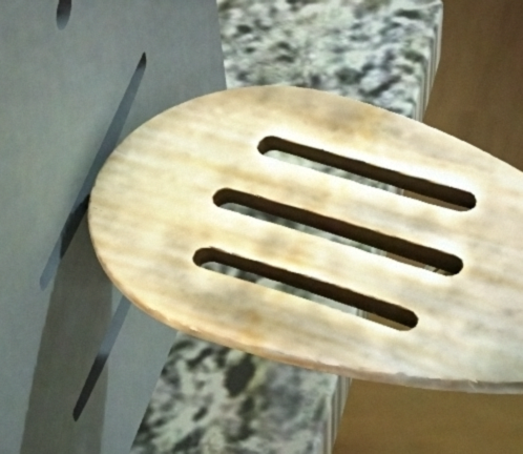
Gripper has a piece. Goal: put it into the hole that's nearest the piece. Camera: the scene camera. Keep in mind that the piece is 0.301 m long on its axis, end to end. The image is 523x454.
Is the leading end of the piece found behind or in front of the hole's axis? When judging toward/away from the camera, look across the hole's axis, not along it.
In front
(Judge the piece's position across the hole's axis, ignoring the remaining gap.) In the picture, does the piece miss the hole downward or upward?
It misses upward in the picture.
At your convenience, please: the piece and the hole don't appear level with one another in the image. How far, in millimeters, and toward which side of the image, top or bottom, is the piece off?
Toward the top, 1 mm
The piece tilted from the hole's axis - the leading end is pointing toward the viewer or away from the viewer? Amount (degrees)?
7 deg away
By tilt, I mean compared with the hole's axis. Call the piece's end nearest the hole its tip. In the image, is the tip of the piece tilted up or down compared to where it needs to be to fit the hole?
up
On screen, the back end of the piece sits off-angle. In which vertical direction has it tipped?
Down
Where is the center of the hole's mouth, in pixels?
[96, 172]
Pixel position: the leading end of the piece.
[103, 168]
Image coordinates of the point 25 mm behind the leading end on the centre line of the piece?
[226, 203]
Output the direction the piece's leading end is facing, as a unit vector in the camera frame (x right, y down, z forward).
[-0.88, -0.26, 0.41]
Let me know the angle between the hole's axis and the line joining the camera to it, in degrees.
72
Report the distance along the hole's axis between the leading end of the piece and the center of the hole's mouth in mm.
3 mm
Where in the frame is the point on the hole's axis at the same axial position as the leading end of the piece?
[111, 175]
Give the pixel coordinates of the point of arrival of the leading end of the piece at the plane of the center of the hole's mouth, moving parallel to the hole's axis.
[88, 165]
